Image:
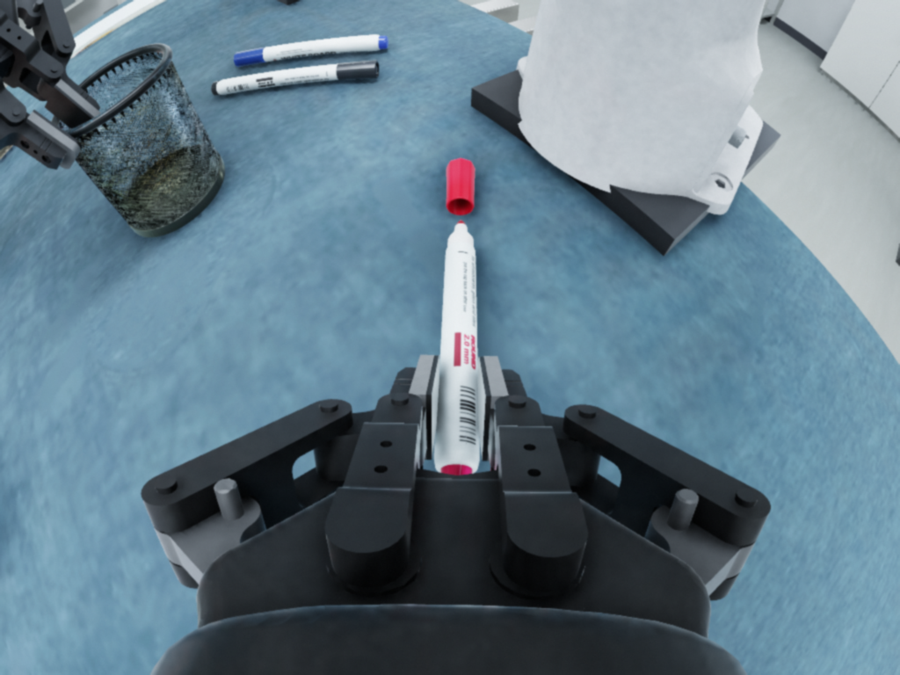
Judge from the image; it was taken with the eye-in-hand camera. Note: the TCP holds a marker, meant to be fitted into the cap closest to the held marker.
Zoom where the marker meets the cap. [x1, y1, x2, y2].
[400, 170, 510, 280]
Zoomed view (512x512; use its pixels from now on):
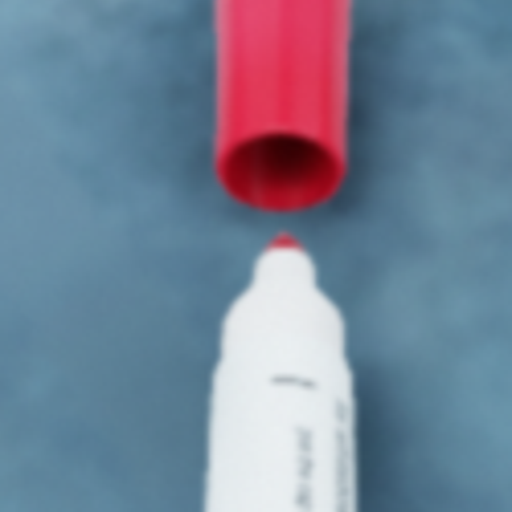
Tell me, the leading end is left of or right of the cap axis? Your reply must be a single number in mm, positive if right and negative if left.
0.6
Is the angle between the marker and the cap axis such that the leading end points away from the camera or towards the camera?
Away
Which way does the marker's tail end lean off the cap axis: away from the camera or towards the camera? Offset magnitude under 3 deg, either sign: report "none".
Towards
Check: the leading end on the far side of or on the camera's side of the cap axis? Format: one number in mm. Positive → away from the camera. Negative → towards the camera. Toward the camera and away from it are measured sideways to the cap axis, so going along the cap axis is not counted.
-3.0
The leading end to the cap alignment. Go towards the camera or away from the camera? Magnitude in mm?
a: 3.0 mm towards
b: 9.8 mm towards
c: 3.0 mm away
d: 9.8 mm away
c
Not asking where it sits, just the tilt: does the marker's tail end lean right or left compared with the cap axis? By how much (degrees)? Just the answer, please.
0 deg
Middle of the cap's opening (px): (280, 171)
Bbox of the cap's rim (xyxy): [224, 134, 336, 207]
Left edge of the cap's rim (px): (223, 171)
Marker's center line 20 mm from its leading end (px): (283, 348)
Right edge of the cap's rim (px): (336, 173)
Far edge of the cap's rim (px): (279, 207)
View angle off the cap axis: 48 deg
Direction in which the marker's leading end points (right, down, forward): [0.03, -0.78, 0.63]
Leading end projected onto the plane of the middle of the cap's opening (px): (286, 155)
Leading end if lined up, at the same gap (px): (278, 255)
